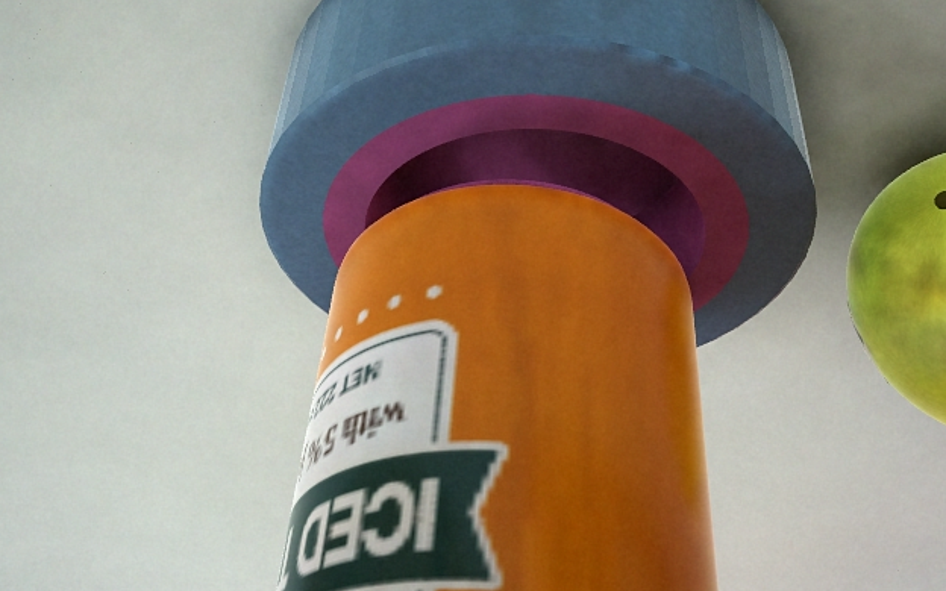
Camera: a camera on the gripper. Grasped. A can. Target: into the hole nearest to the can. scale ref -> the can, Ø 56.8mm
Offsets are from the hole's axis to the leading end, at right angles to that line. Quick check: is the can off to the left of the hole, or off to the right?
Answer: It's off to the left.

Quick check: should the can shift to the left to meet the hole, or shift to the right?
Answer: It should shift to the right.

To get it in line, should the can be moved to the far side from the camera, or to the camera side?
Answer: To the far side from the camera, 7.9 mm.

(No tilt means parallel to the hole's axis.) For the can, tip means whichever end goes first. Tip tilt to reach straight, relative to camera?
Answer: 2.3° toward the camera.

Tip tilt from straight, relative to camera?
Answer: 2.3° away from the camera.
